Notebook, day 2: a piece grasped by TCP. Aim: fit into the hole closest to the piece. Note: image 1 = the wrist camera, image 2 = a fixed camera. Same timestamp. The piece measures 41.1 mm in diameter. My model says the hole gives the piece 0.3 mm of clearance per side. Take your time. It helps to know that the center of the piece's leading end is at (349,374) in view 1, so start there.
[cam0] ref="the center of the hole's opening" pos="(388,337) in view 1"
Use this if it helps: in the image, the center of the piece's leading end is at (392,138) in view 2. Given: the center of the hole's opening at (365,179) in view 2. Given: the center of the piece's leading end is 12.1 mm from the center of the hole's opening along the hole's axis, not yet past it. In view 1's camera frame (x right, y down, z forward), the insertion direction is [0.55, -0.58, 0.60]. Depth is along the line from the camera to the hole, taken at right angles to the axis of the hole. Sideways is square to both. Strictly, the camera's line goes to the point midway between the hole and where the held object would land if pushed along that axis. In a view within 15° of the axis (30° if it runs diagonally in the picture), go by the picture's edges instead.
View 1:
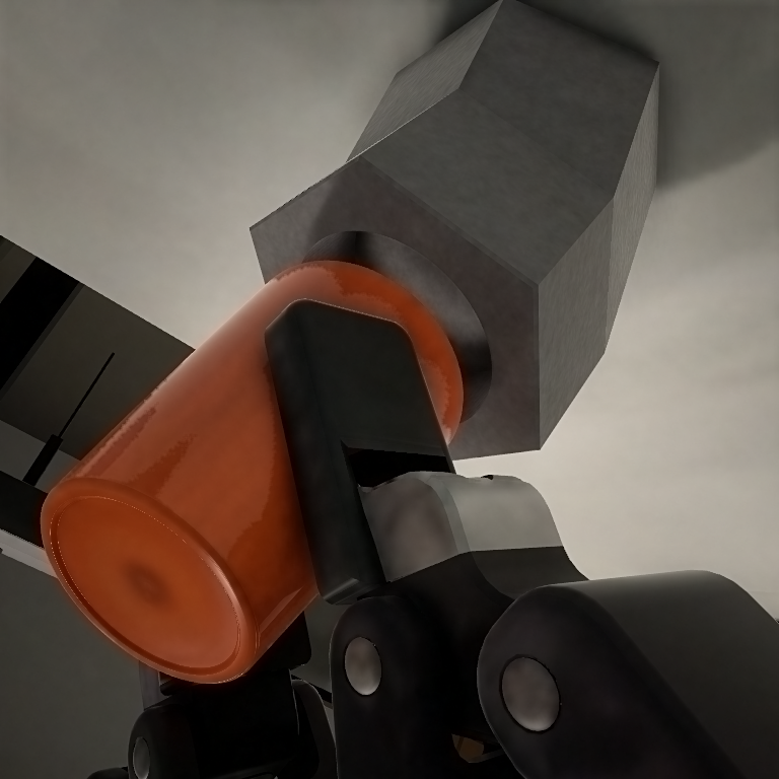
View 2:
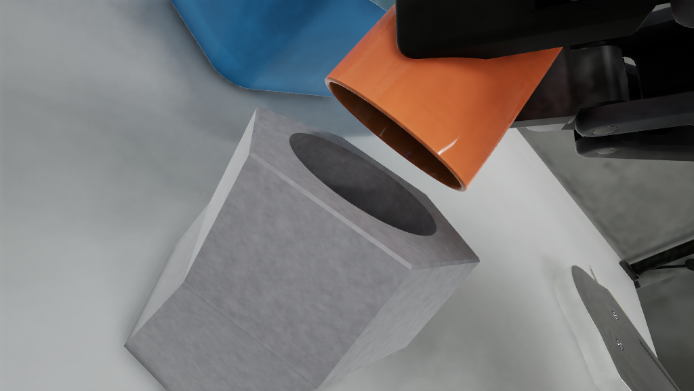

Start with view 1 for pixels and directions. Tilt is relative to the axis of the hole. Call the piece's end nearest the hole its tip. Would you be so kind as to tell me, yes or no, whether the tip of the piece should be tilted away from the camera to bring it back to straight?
No
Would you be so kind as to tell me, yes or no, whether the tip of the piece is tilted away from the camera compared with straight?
Yes
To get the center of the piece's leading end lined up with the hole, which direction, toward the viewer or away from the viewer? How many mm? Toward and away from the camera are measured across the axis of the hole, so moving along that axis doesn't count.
0.1 mm away
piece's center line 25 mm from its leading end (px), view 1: (271,455)
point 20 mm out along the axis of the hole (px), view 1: (321,402)
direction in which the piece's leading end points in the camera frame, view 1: [0.41, -0.48, 0.78]
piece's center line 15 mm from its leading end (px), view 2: (433,86)
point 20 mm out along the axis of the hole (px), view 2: (412,108)
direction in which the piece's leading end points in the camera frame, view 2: [-0.62, 0.78, 0.09]
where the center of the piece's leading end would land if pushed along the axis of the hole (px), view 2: (365,179)
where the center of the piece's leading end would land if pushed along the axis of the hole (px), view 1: (388,336)
